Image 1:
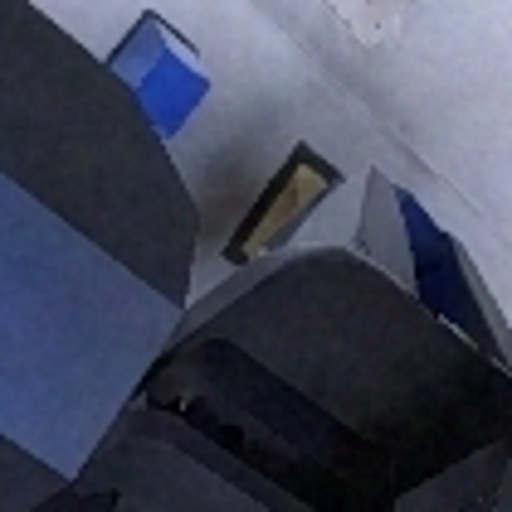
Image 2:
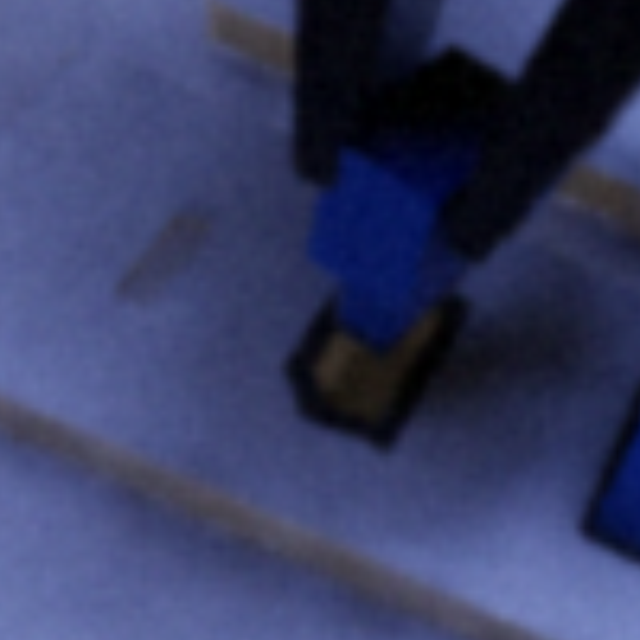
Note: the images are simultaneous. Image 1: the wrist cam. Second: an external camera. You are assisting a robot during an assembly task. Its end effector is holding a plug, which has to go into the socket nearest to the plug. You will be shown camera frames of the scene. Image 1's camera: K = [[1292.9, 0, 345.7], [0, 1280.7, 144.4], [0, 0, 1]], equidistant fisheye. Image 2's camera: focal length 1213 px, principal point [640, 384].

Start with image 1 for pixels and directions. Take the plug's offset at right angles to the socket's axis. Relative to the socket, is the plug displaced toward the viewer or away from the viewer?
Toward the viewer
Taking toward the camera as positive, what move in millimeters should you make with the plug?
-1.6 mm
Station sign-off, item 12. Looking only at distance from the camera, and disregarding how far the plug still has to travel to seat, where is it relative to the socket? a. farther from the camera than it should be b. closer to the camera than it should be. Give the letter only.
b
